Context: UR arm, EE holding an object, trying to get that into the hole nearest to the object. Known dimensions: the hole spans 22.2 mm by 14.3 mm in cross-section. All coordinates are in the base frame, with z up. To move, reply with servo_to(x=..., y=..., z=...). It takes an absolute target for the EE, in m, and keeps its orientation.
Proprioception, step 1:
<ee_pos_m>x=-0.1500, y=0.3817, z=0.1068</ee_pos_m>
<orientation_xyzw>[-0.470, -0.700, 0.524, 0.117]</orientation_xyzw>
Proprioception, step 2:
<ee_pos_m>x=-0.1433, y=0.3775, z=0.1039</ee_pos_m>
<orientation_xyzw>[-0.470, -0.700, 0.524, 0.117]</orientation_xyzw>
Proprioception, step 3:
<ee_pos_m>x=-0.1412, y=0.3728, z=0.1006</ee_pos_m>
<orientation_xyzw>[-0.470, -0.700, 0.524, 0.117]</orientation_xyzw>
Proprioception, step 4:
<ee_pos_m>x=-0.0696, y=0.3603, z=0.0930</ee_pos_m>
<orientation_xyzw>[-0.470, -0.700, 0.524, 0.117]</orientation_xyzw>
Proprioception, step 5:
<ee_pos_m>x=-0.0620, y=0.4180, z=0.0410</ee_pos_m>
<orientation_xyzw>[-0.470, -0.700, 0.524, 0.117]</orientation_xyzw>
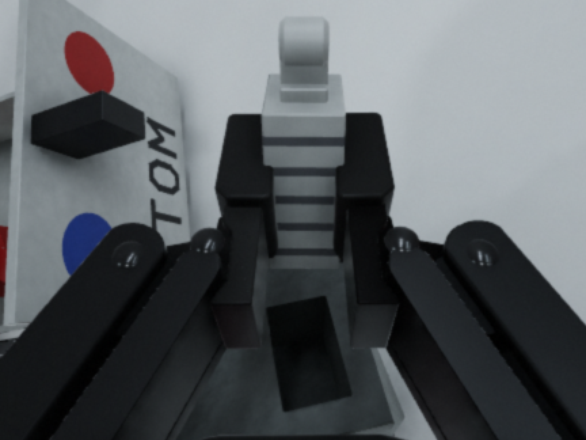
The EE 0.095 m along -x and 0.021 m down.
servo_to(x=-0.1570, y=0.4180, z=0.0200)

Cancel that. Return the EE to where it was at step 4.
servo_to(x=-0.0696, y=0.3603, z=0.0930)

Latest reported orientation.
[-0.470, -0.700, 0.524, 0.117]
